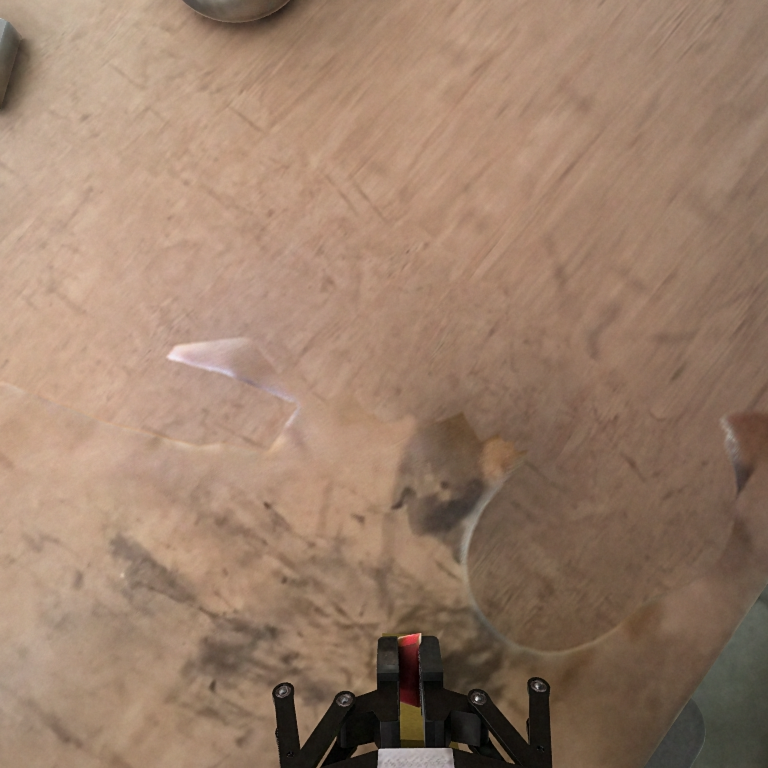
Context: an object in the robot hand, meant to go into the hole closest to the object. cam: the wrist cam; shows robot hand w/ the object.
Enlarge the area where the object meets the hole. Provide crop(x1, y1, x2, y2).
crop(320, 588, 500, 768)
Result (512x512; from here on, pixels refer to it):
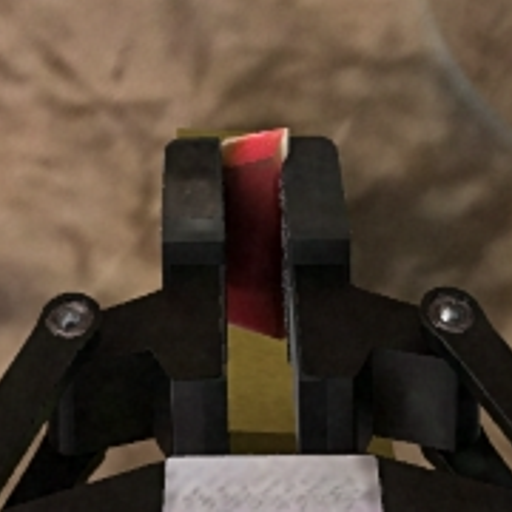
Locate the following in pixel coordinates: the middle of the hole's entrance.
(274, 456)
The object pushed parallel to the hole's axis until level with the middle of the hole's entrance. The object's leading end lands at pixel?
(252, 456)
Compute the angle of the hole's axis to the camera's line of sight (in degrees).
58
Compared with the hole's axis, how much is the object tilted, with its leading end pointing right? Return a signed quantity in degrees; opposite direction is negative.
+4
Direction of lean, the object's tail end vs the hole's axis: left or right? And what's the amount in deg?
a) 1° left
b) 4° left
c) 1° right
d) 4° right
b
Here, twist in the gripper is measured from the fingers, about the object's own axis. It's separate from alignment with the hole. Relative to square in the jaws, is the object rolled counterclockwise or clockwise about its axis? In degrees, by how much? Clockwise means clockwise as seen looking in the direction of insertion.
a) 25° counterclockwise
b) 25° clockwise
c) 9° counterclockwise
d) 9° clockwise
b
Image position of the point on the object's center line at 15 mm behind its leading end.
(254, 217)
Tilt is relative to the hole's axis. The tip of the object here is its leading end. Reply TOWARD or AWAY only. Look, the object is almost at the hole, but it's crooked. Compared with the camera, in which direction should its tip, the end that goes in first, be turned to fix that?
TOWARD
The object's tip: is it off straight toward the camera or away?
Away, by 8°.
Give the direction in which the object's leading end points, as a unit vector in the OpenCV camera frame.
[0.03, 1.00, 0.01]
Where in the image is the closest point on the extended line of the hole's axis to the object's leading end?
(279, 328)
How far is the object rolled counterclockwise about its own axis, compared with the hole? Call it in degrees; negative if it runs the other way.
-26
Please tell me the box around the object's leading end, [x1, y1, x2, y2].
[221, 308, 293, 348]
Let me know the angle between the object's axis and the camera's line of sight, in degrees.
54
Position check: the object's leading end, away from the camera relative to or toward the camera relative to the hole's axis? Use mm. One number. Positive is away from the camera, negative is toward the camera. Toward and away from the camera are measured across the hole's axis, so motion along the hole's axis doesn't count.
-0.5
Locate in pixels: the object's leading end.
(257, 328)
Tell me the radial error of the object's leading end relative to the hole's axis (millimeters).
2.9
